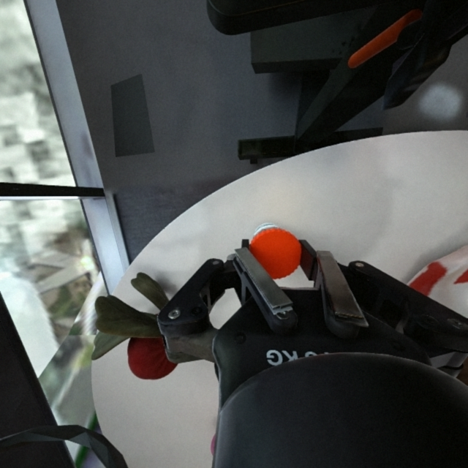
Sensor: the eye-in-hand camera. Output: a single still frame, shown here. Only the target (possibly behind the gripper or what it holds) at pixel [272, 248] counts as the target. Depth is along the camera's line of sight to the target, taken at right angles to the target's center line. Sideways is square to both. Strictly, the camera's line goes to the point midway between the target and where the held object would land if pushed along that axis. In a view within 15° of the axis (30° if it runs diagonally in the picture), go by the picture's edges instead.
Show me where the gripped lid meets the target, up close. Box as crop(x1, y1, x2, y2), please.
crop(230, 200, 330, 300)
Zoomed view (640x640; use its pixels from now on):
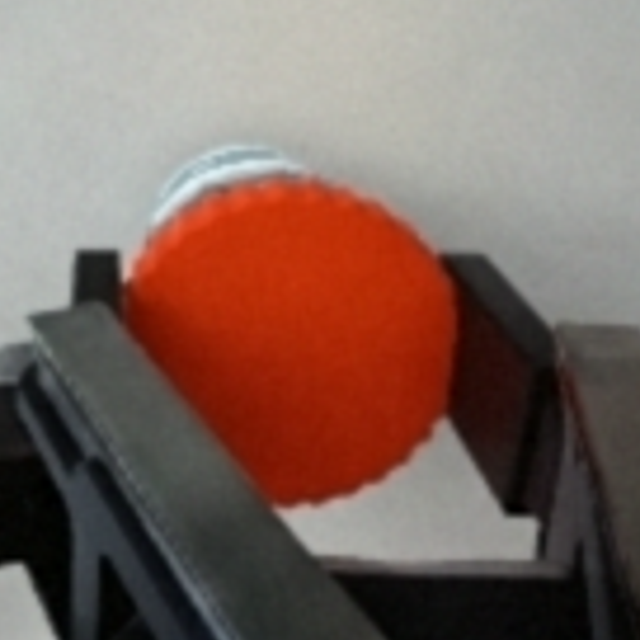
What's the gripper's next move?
Swing the gripped lid's rear end 6° towards the camera, pivoting on its leading end. Shift the gripped lid 2 mm towards the camera. Then slide it straight on.
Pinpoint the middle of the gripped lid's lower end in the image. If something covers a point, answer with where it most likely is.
(277, 338)
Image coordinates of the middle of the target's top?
(269, 312)
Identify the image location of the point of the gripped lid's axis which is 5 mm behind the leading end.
(283, 352)
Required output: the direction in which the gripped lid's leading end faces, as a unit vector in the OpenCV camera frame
[0.05, -0.31, 0.95]
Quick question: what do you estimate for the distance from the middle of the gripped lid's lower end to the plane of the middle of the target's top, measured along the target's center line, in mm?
7 mm
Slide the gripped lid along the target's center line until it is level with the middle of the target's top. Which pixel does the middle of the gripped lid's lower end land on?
(273, 325)
